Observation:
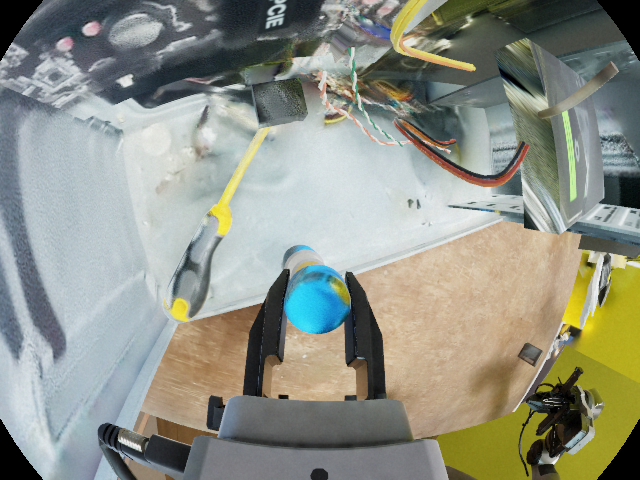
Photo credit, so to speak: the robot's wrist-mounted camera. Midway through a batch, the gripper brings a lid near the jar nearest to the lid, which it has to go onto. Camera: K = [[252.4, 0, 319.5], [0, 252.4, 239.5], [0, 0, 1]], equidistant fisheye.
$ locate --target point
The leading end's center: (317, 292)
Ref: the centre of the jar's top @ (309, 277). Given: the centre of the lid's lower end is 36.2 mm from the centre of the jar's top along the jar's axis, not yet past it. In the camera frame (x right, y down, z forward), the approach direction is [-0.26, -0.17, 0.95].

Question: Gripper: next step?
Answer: Tilt the lid's tail end 14° right, pivoting on its leading end. Move the lid 4.3 mm right and 2.7 mm toward the bottom of the picture. Then guide it straight on.
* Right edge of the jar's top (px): (328, 275)
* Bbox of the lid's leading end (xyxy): [287, 264, 346, 319]
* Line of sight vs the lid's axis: 22°
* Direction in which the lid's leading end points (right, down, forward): [-0.03, -0.17, 0.98]
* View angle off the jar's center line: 22°
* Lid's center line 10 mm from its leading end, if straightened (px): (321, 299)
